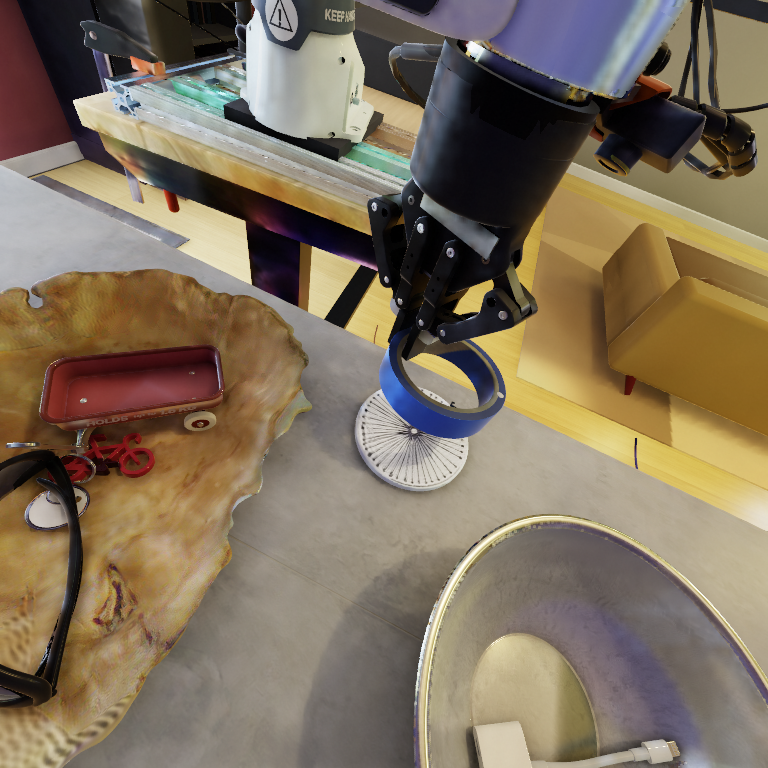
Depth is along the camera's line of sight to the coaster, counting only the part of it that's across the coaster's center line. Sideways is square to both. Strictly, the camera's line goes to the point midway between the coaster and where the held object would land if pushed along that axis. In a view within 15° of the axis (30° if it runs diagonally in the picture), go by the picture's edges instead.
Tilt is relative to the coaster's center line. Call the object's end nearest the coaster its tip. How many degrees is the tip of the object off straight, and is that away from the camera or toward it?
5°, toward the camera
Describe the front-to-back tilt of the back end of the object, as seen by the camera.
Leaning away from the camera
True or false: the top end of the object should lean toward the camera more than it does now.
True
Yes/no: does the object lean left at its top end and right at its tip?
no
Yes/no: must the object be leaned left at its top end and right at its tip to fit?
yes
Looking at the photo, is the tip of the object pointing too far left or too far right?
It's pointing too far left.
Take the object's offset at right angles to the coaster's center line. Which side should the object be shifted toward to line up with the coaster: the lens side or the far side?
the lens side
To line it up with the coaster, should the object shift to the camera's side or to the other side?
the camera's side
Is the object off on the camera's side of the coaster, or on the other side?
the other side
